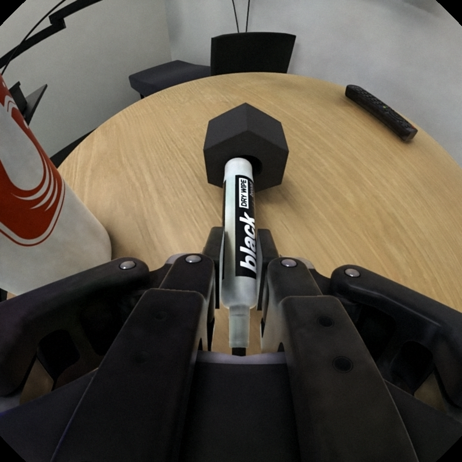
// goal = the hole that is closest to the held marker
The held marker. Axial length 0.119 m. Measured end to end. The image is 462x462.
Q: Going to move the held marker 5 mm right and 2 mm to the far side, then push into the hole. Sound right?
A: Not yet. Swing the held marker's rear end 4.7 deg to the far side, pivoting on its leading end. Then make that move, and slide it straight in.
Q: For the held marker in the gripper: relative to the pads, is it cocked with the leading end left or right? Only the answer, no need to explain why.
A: left
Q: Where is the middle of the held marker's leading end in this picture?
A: (238, 168)
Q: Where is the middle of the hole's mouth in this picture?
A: (245, 168)
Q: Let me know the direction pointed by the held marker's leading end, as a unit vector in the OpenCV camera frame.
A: [0.02, -0.82, 0.57]
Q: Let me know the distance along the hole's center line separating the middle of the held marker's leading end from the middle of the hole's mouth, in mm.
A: 2 mm
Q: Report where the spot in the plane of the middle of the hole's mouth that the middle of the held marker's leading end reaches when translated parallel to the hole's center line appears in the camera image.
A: (238, 166)
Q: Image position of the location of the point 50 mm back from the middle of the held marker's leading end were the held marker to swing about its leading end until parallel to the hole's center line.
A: (238, 231)
